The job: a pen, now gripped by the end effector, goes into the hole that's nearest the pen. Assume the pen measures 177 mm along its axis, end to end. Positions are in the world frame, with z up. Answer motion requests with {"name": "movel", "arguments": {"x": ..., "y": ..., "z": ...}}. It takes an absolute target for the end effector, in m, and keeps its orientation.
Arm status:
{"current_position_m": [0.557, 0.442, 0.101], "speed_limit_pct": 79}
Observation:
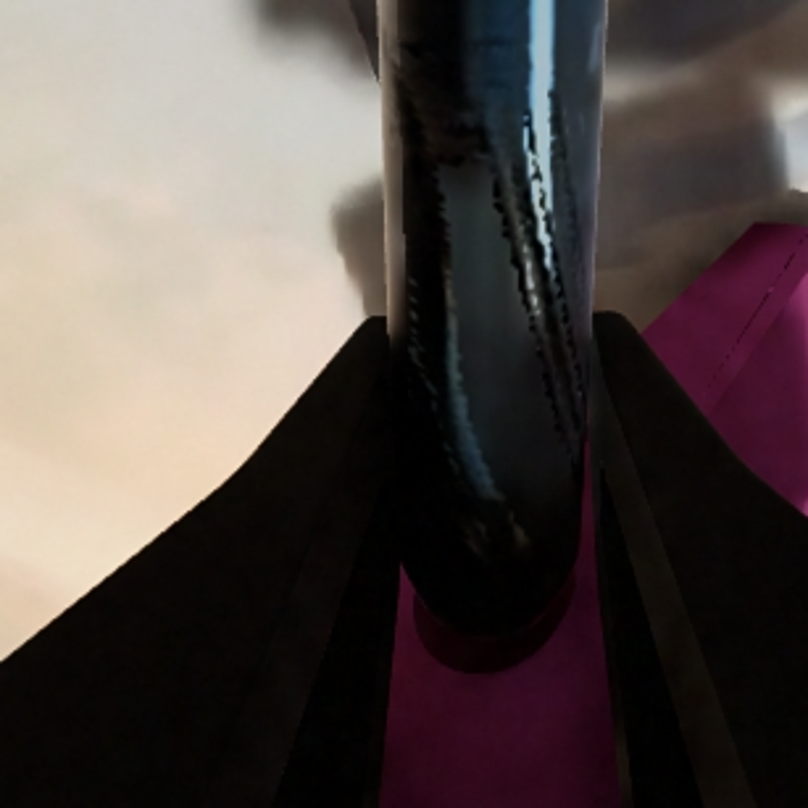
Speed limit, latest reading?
79%
